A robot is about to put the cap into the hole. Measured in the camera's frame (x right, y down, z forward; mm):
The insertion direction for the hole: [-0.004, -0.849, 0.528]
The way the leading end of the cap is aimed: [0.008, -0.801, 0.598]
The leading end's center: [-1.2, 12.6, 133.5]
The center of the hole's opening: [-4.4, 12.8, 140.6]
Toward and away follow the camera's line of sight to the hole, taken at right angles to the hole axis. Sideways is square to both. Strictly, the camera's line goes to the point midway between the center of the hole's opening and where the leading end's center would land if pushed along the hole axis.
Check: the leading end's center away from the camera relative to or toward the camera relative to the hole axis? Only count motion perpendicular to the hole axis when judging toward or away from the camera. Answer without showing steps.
toward
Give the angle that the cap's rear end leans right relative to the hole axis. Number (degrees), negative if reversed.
-1
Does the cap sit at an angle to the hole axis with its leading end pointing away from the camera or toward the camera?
away
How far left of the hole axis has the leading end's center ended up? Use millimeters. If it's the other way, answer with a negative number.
-3.0
